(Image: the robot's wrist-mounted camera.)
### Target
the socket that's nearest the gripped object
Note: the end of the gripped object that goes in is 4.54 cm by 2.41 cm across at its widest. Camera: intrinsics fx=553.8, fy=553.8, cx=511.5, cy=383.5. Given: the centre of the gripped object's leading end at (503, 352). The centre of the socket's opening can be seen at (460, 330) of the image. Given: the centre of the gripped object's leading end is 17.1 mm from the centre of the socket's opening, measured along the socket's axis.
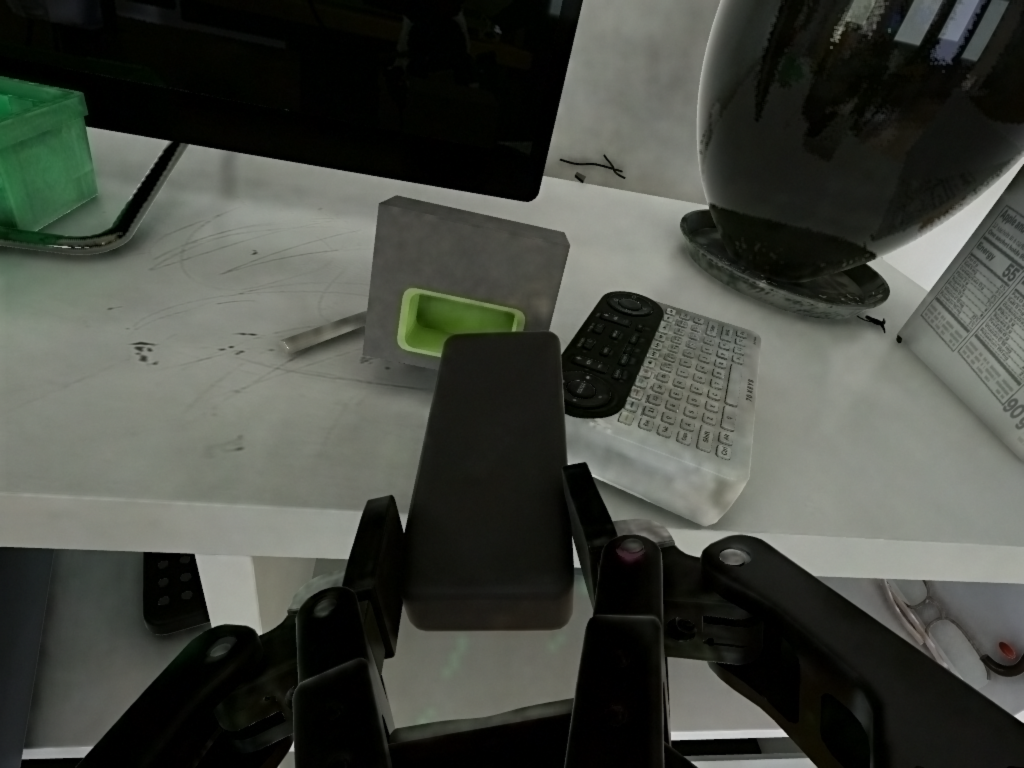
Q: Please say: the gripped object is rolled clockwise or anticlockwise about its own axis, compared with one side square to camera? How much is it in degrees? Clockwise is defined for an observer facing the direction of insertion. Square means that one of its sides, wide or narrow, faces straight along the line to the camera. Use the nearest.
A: 7.0° anticlockwise

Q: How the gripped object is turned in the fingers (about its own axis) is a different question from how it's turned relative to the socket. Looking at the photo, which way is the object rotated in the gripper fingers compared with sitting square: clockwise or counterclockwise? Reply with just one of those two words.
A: clockwise

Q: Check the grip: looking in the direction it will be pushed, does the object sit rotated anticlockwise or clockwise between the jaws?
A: It sits rotated clockwise between the jaws.

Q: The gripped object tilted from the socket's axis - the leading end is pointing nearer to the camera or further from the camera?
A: Nearer

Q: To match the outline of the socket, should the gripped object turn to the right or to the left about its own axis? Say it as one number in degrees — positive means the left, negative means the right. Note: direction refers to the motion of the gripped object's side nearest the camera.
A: -15.0

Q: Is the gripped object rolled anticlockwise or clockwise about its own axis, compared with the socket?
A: Anticlockwise

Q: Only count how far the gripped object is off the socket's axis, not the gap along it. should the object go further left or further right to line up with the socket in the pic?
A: further left

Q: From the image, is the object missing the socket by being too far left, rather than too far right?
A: No

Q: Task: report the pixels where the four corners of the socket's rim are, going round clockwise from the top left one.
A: (411, 291), (519, 313), (507, 366), (403, 346)

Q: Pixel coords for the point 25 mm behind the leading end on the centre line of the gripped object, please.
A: (501, 393)

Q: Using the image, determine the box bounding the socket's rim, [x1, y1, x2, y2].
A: [403, 291, 519, 366]

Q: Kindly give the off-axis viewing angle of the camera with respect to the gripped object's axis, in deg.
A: 37.8

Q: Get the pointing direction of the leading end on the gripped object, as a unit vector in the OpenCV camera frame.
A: [0.03, -0.66, 0.75]

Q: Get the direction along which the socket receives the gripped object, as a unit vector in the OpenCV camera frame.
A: [0.01, -0.41, 0.91]

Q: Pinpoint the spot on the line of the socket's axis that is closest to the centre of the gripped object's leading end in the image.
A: (456, 343)

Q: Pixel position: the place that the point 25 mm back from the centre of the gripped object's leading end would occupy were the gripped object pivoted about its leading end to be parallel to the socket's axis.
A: (501, 376)
